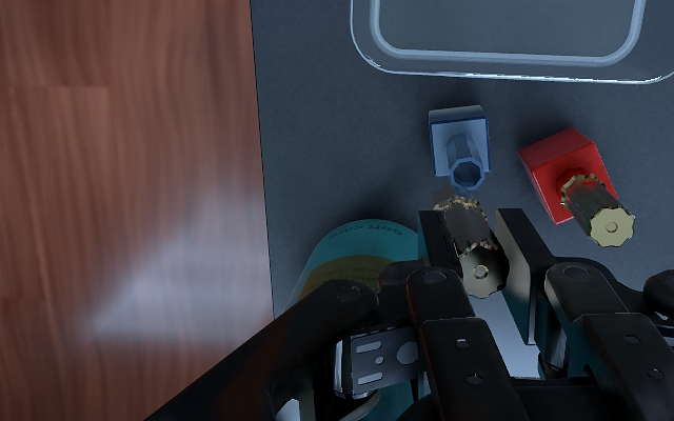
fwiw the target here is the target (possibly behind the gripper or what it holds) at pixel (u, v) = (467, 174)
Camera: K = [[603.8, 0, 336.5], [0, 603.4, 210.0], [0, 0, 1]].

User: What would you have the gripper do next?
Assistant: Tilt the gripped object's back end 6 degrees left and 3 degrees to the near side, pivoting on its leading end. Shift the gripped object 8 mm right and 5 mm to the near side. Then guide it straight on.
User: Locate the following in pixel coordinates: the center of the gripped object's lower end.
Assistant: x=450, y=207
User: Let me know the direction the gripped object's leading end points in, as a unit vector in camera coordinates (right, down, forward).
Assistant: [0.03, -0.32, 0.95]
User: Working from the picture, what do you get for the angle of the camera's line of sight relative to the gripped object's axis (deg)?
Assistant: 20 degrees
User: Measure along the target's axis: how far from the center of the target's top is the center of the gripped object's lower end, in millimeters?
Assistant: Unclear from nearly end-on: roughly 3 to 27 mm. A side view would settle it.
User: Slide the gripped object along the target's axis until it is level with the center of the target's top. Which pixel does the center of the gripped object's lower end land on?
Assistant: x=448, y=190
